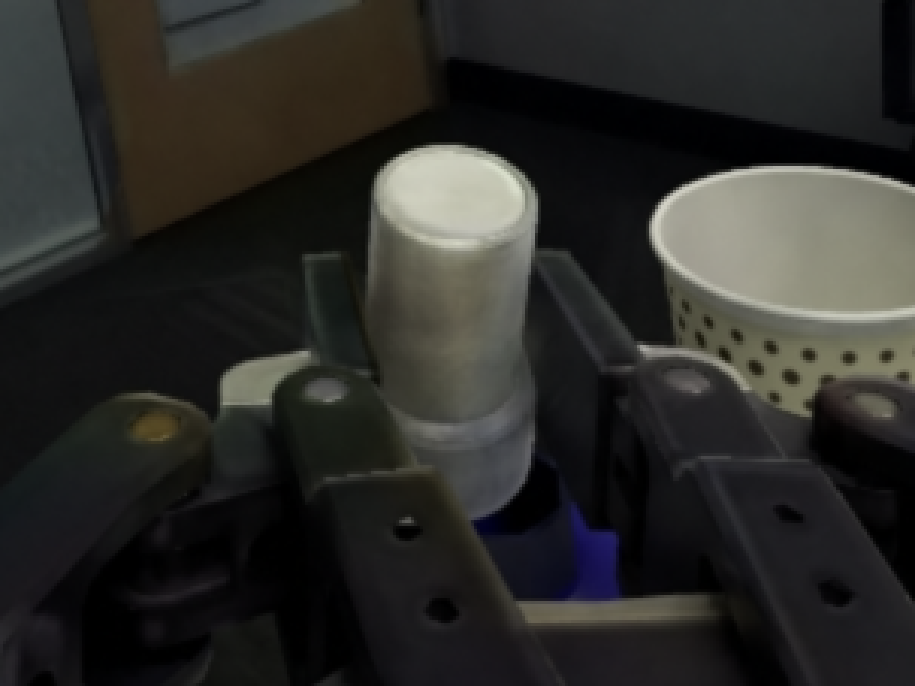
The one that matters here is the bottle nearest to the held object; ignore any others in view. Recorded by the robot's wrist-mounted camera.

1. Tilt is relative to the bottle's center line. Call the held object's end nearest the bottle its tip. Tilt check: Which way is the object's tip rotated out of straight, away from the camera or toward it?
The tip is rotated 14° away from the camera.
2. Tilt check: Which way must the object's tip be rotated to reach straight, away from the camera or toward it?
The tip must be rotated 14° toward the camera.
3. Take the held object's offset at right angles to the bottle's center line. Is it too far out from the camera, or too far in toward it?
Too far out from the camera, 2 mm.
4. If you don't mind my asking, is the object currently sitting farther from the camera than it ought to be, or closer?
farther
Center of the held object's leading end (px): x=433, y=440
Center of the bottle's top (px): x=494, y=489
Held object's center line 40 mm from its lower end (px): x=452, y=232
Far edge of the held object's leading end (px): x=430, y=367
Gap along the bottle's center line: 7 mm
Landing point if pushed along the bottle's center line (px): x=438, y=482
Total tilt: 17°
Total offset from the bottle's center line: 8 mm
